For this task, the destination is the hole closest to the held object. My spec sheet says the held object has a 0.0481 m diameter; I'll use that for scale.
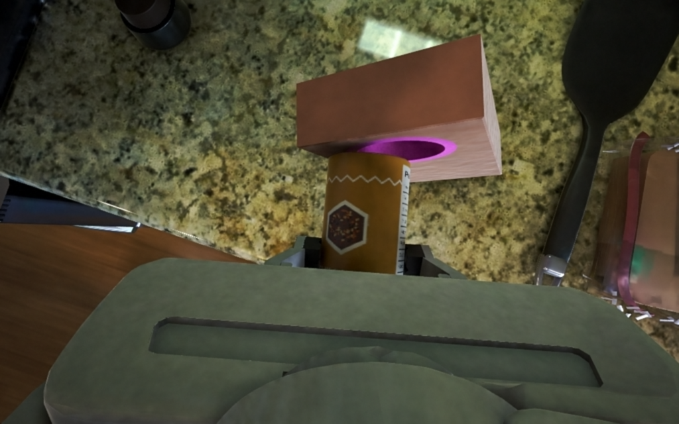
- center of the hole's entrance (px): (399, 152)
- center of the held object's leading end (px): (369, 161)
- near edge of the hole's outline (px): (401, 140)
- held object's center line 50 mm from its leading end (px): (362, 246)
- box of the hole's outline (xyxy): [356, 140, 444, 161]
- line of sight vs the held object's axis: 78°
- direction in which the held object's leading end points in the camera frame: [0.08, -0.99, 0.06]
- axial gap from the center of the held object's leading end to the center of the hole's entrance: 6.0 mm
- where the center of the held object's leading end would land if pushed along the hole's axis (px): (368, 151)
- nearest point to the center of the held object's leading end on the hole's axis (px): (399, 162)
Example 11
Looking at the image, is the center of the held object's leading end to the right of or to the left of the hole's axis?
left
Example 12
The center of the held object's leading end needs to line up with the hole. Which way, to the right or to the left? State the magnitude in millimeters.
right, 18.1 mm
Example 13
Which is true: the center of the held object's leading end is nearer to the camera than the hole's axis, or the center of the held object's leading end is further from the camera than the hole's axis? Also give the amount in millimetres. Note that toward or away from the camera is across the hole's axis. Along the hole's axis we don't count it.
Hard to tell from this view: probably between 14.0 mm nearer and 3.0 mm nearer. A closer look or another angle would help.
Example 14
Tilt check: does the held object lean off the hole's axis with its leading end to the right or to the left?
right
